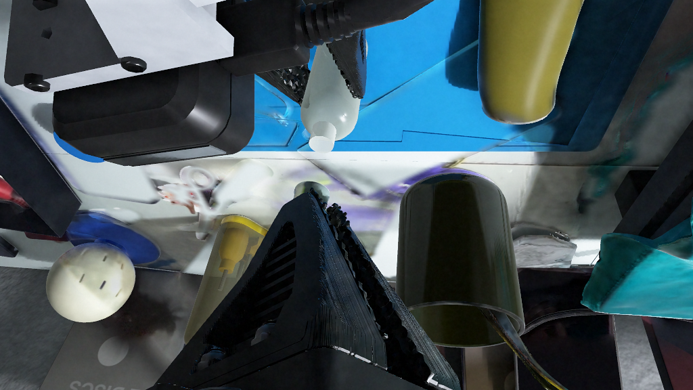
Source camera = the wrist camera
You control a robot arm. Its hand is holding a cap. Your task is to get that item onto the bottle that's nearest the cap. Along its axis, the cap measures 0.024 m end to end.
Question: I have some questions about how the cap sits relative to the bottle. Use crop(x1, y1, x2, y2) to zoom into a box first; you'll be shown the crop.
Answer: crop(270, 110, 380, 220)
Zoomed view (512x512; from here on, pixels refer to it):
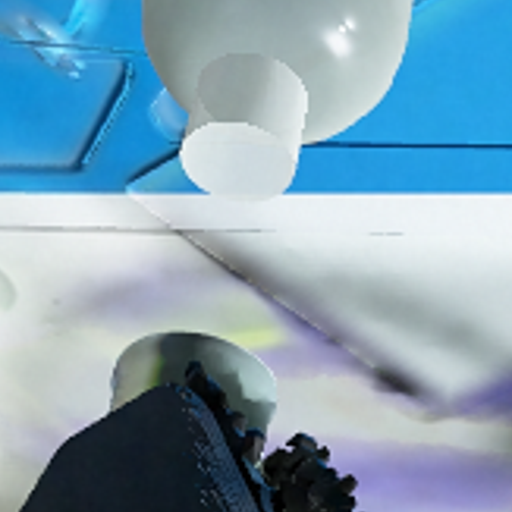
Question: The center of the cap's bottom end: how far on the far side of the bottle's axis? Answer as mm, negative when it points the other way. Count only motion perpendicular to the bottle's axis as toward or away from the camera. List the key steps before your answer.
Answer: Leading end at (196, 382), bottle at (237, 163)
Gap along the axis ≈ 21.9 mm
Pushed straight on, it lands at (234, 201)
Its miss has a component of 38.1 px farther from the camera
Scale that way ≈ 7.09 px/mm
Offset = 38.1 / 7.09 = 5.4 mm
=> +5.4
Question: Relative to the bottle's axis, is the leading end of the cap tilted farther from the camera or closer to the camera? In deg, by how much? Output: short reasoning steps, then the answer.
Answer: Leading end at (196, 382)
10 mm back along its center line: (176, 475)
If it were straight, that would be at (176, 475)
The difference has a component of 0.0 px farther from the camera
At about 6.34 px/mm, that's 0.0 / 6.34 = 0.0 mm
Its tail end leans asin(0.0 / 10) = 0° that way
=> 0°
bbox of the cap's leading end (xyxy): [114, 330, 278, 431]
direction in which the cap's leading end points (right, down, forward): [0.12, -0.80, 0.59]
